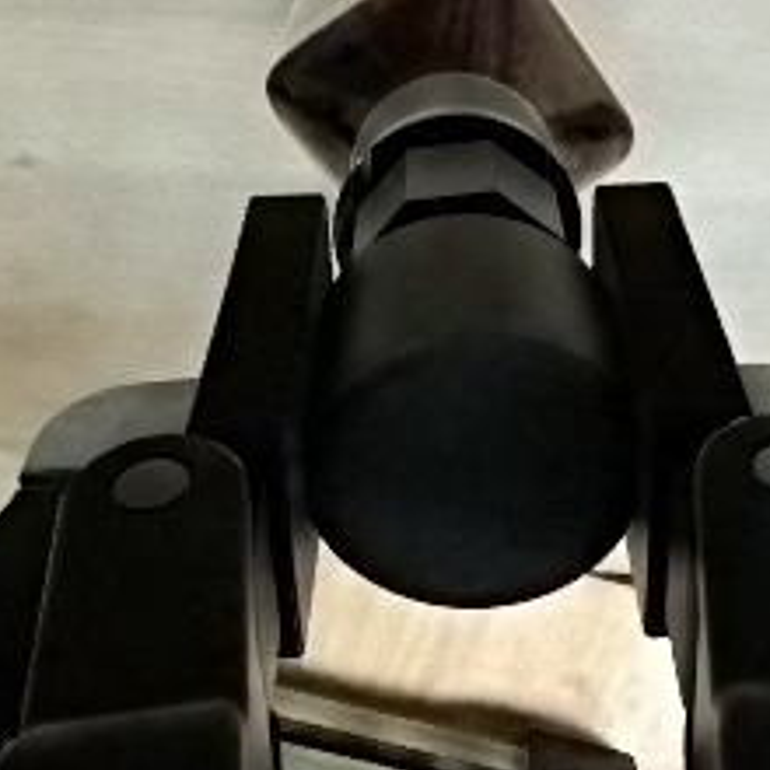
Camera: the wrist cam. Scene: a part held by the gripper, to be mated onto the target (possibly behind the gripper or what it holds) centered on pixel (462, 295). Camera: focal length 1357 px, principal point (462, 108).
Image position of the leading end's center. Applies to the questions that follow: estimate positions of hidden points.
(467, 344)
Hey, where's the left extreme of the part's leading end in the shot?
(316, 351)
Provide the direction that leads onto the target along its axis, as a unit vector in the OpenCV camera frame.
[-0.02, -0.32, 0.95]
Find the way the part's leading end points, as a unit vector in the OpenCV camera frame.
[-0.02, -0.44, 0.90]
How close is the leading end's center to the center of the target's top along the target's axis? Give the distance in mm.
10.1 mm
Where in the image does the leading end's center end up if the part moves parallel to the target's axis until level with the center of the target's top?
(464, 293)
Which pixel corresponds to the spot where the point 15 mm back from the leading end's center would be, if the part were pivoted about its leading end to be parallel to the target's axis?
(471, 436)
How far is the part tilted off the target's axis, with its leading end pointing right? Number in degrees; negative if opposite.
+1
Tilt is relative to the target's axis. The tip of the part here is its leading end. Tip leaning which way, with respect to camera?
Toward the camera.
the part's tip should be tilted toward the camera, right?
no
